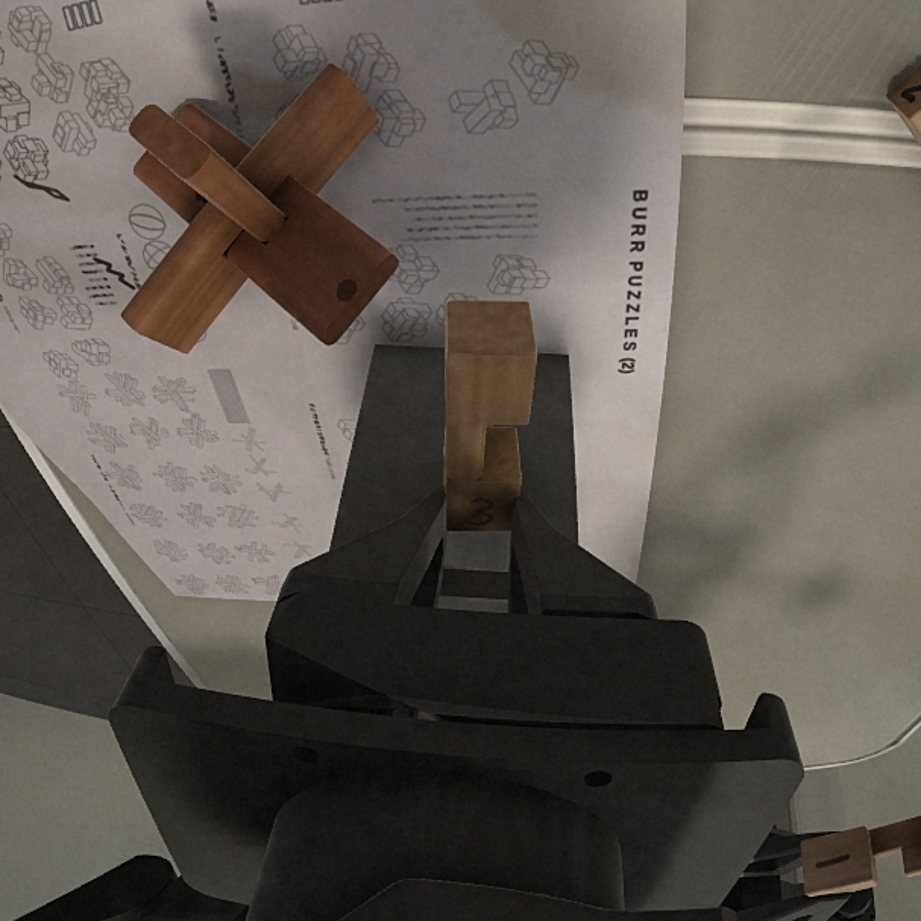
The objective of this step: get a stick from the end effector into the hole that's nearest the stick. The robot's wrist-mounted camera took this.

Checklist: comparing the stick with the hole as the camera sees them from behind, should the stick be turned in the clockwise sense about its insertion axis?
Yes
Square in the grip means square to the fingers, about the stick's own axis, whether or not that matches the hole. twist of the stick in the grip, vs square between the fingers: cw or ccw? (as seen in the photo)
ccw
